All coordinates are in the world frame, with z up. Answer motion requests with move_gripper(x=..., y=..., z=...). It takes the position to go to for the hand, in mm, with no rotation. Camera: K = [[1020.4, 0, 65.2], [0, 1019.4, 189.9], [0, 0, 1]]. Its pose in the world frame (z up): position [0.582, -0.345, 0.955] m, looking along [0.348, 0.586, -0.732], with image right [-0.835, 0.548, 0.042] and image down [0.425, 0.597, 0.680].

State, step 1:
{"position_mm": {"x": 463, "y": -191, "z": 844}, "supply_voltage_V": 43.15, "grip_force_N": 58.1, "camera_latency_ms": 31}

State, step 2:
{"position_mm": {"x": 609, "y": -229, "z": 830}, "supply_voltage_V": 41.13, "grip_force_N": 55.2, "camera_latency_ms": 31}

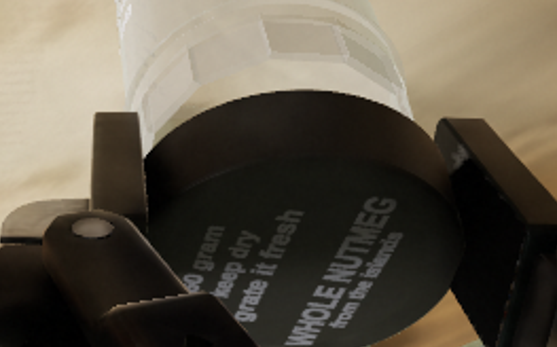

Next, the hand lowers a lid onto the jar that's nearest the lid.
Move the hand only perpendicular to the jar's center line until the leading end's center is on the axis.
move_gripper(x=607, y=-235, z=830)
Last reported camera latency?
31 ms
